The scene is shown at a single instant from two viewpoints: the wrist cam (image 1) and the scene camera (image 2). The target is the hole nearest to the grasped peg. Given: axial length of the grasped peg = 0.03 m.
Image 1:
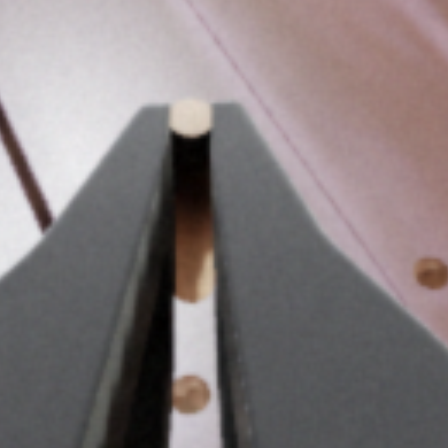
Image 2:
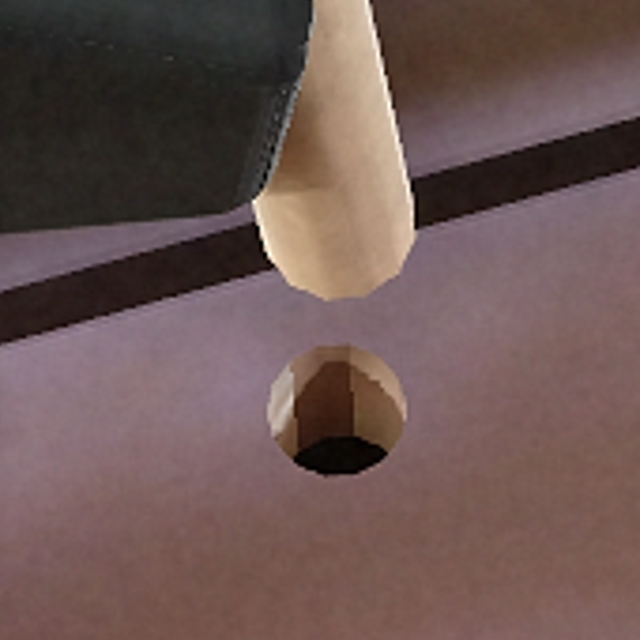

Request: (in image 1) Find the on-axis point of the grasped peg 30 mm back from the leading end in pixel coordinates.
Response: [191, 117]
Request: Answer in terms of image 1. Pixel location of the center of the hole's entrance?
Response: [189, 394]
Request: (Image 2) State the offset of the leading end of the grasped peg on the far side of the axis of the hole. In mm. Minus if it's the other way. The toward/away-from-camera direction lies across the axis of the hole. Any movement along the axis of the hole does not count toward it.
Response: 0.0
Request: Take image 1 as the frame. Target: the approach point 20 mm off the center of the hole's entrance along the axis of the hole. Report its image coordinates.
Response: [192, 298]
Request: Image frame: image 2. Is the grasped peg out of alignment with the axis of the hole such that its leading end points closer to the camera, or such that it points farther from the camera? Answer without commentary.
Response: closer
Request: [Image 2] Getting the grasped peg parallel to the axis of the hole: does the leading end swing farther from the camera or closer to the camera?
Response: farther
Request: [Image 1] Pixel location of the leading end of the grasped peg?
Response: [191, 284]
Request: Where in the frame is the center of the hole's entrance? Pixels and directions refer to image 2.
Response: [337, 410]
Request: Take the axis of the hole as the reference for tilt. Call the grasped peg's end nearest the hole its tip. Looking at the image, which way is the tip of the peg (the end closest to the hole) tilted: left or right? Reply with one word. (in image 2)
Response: right
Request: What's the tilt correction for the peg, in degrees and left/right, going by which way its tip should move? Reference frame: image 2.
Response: 4° left
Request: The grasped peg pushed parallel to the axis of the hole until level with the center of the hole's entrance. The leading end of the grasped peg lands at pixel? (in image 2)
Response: [351, 409]
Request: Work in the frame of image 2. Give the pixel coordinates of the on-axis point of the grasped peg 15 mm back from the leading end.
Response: [305, 87]
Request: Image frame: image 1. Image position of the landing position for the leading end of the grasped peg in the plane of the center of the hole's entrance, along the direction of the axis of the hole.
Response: [188, 390]
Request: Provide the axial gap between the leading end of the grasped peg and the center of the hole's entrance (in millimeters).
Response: 21.9 mm
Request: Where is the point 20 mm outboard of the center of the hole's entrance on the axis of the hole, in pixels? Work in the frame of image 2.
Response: [326, 251]
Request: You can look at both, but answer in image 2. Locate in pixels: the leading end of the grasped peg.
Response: [341, 234]
